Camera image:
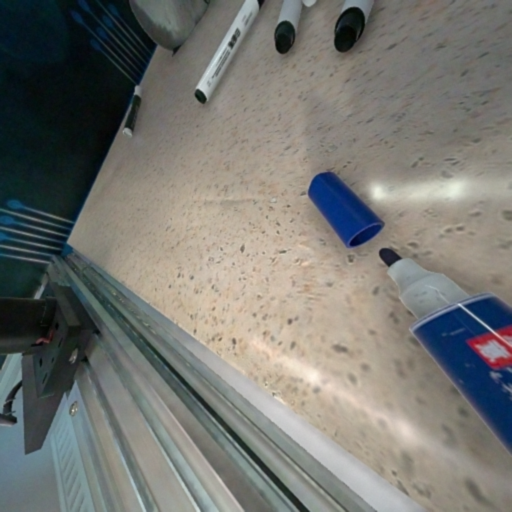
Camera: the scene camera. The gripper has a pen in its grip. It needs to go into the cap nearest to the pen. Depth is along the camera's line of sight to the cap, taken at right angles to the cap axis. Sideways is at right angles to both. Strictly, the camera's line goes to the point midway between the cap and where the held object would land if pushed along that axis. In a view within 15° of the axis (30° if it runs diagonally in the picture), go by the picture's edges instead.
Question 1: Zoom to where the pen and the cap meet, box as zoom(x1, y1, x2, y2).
zoom(300, 140, 500, 340)
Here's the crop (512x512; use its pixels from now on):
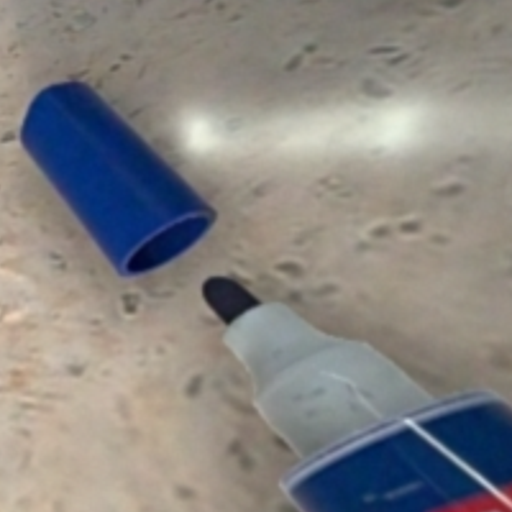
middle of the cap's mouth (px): (166, 246)
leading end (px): (208, 279)
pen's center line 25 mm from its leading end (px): (389, 455)
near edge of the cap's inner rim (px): (156, 234)
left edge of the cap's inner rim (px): (128, 271)
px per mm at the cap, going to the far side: 2.3
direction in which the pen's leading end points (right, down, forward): [-0.21, -0.70, 0.68]
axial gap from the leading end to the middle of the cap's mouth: 8.7 mm
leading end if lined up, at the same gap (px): (205, 291)
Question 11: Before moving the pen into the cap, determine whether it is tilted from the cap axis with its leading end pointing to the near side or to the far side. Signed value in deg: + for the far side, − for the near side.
13
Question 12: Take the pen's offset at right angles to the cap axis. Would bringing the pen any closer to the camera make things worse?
Yes
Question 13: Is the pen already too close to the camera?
Yes
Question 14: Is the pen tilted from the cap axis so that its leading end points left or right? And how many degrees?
left, 4°
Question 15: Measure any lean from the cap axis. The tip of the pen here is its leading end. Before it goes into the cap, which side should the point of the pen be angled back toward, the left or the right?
It should be angled back toward the right.
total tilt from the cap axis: 14°
